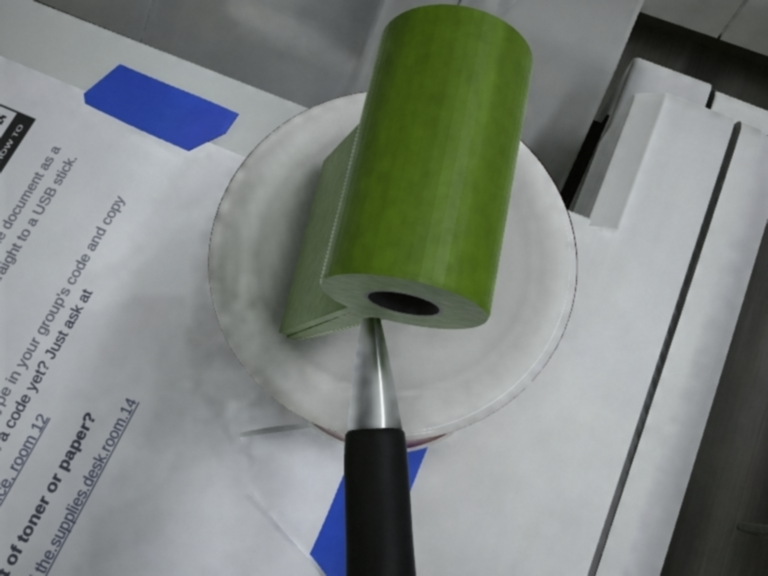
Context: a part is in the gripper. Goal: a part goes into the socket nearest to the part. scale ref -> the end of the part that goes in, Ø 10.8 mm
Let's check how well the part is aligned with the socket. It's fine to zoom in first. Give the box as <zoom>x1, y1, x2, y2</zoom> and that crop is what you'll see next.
<zoom>230, 240, 550, 560</zoom>
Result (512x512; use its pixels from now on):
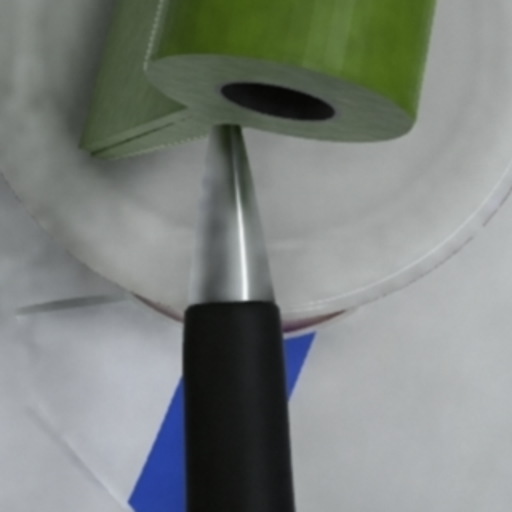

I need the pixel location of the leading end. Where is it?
(225, 127)

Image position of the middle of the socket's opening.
(277, 102)

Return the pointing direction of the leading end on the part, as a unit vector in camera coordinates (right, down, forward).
[-0.04, -0.96, 0.27]

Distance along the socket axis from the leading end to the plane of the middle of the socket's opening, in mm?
1.5 mm

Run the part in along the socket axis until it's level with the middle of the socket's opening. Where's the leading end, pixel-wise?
(228, 114)

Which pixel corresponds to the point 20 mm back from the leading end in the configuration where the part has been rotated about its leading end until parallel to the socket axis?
(184, 310)

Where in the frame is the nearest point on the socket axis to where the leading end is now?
(274, 116)

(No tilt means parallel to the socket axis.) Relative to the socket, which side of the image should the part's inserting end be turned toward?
Right

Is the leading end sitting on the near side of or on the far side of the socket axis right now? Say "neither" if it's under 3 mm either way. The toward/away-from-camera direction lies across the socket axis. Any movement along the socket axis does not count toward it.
Far side

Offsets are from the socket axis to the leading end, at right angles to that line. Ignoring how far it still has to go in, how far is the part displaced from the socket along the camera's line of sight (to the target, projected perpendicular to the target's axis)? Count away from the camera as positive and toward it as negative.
+9.3 mm

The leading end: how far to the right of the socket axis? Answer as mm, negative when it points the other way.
-4.8

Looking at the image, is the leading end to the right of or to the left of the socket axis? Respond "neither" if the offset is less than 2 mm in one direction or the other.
Left
